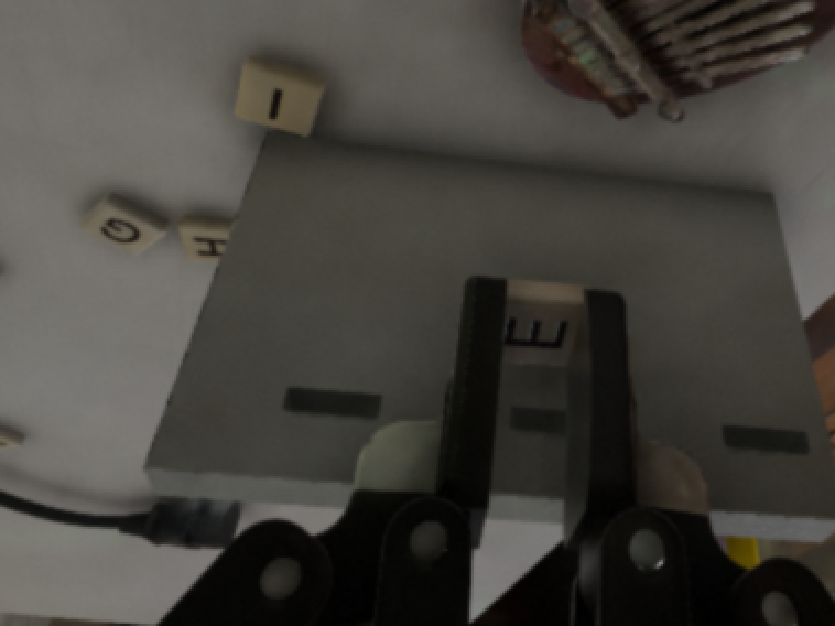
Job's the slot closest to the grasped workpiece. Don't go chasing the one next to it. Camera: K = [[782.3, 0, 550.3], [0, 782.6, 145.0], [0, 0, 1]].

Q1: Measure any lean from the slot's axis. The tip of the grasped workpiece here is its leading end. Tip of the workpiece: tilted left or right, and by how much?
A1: Right by 3°
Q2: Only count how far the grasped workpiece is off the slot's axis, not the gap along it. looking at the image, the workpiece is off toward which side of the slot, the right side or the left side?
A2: the left side
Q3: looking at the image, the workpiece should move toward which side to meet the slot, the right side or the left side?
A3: the right side
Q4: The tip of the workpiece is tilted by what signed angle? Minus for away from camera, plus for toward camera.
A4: +7°
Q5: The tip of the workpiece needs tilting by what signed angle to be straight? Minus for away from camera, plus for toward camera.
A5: -7°
